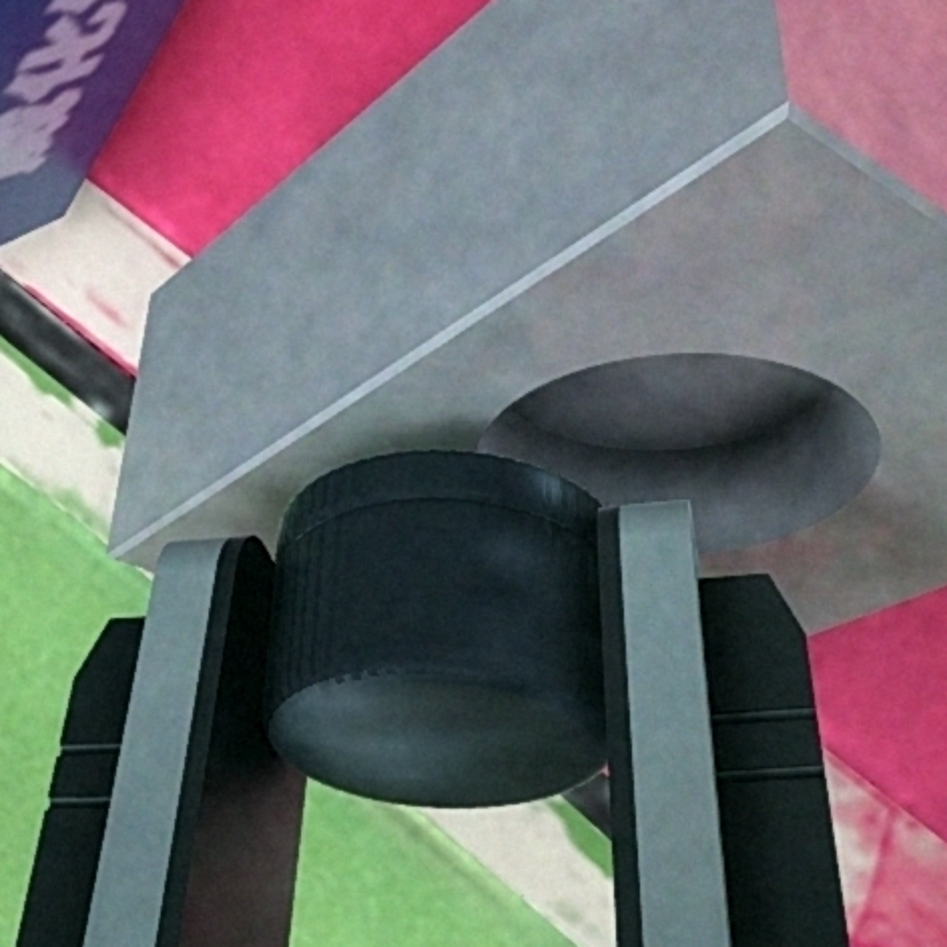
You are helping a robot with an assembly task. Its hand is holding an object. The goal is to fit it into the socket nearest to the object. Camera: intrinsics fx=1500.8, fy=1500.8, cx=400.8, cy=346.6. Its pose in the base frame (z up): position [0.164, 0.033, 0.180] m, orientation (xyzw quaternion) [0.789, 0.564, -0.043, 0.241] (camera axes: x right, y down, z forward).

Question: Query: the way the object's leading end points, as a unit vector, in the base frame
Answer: [-0.58, -0.02, -0.81]
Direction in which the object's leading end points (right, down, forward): [0.05, -0.79, 0.61]
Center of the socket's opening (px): [675, 465]
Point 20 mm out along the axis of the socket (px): [691, 702]
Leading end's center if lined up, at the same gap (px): [678, 513]
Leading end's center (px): [450, 538]
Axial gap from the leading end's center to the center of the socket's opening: 4.4 mm
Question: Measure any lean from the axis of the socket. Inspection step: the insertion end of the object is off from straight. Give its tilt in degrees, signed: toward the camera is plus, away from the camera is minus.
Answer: -3°
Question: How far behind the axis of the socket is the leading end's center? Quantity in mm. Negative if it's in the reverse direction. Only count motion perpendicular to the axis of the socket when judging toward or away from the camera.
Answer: 4.1
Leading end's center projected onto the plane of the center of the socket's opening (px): [451, 492]
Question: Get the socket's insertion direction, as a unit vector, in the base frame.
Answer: [-0.62, 0.00, -0.79]
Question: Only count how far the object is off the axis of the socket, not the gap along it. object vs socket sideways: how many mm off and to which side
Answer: 18.4 mm, left
